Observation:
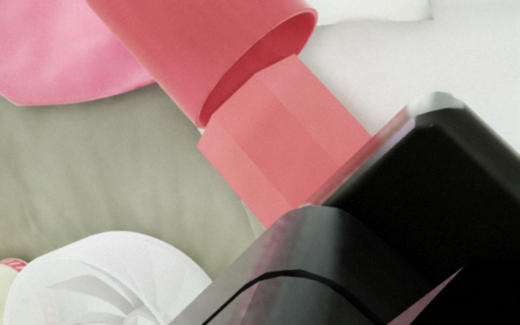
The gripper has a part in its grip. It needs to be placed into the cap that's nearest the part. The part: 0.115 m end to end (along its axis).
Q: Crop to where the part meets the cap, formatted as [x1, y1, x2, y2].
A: [130, 0, 410, 280]
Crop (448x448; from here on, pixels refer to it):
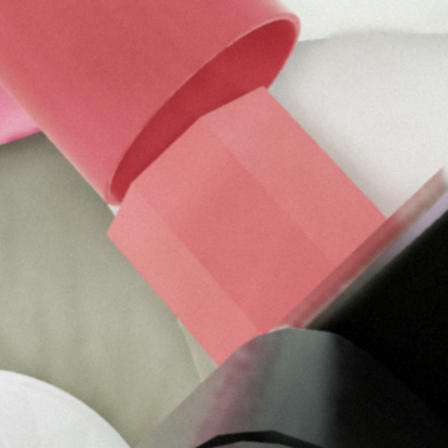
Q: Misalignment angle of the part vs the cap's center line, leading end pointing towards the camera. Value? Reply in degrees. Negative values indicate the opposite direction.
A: -3
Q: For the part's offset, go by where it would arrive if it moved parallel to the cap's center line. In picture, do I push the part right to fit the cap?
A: Yes
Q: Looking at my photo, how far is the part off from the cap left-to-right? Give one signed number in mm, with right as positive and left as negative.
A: -5.6 mm
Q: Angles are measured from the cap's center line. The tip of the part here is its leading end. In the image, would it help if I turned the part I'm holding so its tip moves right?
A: No
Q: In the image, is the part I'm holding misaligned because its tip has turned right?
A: Yes
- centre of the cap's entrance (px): (204, 114)
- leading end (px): (194, 167)
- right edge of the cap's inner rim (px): (295, 26)
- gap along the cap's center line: 0.43 cm
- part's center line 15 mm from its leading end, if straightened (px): (275, 252)
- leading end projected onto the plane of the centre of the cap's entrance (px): (172, 144)
